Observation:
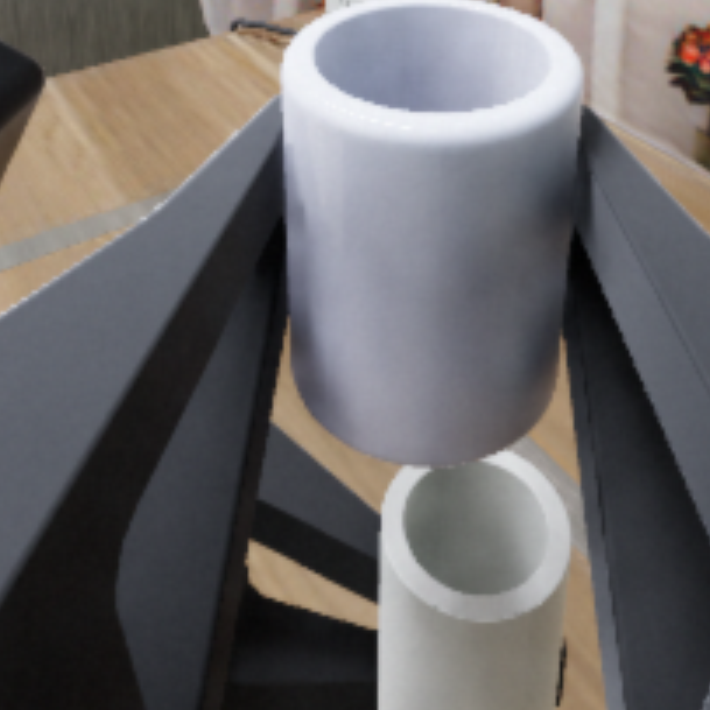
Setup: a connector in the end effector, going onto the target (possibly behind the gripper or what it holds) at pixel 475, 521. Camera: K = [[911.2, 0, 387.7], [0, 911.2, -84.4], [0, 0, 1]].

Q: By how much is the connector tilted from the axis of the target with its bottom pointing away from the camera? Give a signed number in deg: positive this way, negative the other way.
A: 1

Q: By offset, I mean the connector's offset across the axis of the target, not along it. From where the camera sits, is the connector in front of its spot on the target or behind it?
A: in front

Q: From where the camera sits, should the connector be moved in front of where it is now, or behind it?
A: behind

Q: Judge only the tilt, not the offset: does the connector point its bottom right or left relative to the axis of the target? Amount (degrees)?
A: 0 degrees

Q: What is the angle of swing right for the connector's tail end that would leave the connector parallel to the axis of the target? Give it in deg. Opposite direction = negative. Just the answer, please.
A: 0

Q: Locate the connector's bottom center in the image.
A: [423, 355]

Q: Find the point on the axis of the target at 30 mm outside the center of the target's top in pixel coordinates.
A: [484, 342]

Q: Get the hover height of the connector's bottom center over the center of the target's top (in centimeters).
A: 2.94

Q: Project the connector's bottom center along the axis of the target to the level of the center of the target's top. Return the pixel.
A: [418, 531]

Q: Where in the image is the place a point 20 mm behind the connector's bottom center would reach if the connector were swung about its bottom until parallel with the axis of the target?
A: [427, 218]
